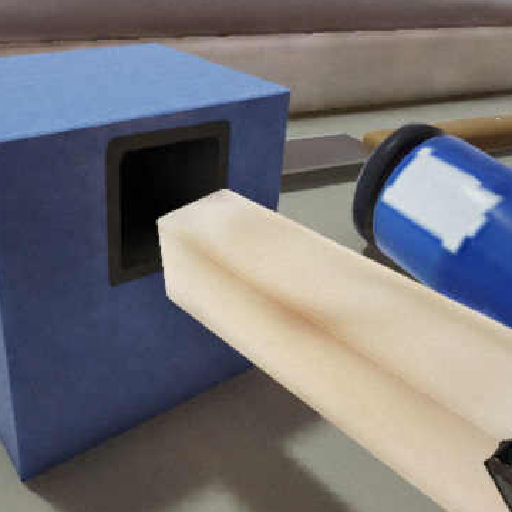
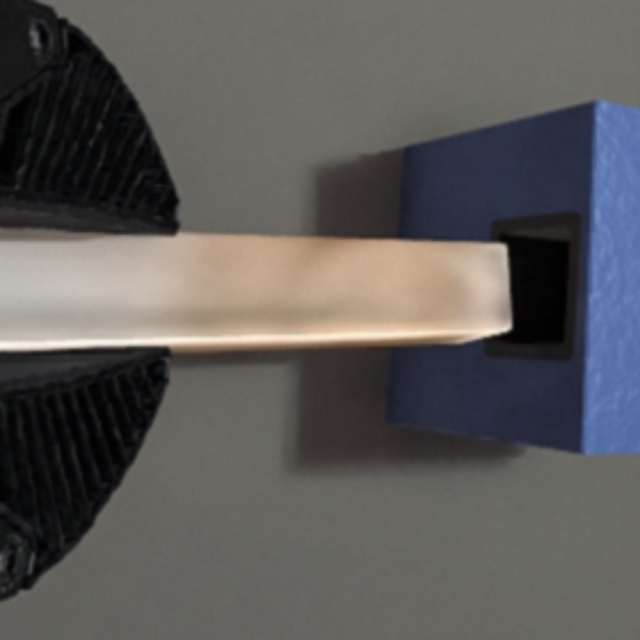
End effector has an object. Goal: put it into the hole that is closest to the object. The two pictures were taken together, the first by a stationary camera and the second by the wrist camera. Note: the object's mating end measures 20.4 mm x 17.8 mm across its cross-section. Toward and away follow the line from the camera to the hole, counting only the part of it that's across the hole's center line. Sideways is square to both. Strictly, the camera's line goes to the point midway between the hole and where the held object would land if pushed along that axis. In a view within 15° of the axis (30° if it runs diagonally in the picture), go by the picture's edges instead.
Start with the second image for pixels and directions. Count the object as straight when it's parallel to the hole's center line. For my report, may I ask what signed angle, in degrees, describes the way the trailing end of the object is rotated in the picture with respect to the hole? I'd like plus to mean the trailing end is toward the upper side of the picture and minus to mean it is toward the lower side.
-3.3°
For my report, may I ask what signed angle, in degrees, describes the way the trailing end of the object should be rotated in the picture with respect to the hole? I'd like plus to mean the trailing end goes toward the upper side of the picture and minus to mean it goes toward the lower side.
+3.3°
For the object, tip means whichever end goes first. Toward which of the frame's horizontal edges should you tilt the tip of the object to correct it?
Toward the bottom edge
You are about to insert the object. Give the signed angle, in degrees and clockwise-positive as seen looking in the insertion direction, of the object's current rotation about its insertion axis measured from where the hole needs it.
-8.7°
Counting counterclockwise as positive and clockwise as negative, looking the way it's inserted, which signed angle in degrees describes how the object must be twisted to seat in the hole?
-8.7°
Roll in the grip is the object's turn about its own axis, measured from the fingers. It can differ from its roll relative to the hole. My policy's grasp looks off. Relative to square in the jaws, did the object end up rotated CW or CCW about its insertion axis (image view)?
CCW
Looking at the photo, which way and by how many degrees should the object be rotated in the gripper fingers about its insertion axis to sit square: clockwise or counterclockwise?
clockwise, 9.8°
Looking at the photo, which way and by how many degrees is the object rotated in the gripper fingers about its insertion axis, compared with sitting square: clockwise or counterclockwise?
counterclockwise, 9.8°
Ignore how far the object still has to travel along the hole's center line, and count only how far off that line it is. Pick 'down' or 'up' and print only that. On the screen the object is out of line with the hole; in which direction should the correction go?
up
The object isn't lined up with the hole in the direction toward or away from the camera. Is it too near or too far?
Too far
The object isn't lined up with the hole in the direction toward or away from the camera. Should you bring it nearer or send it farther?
Nearer
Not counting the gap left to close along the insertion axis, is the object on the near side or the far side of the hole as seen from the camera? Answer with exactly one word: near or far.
far
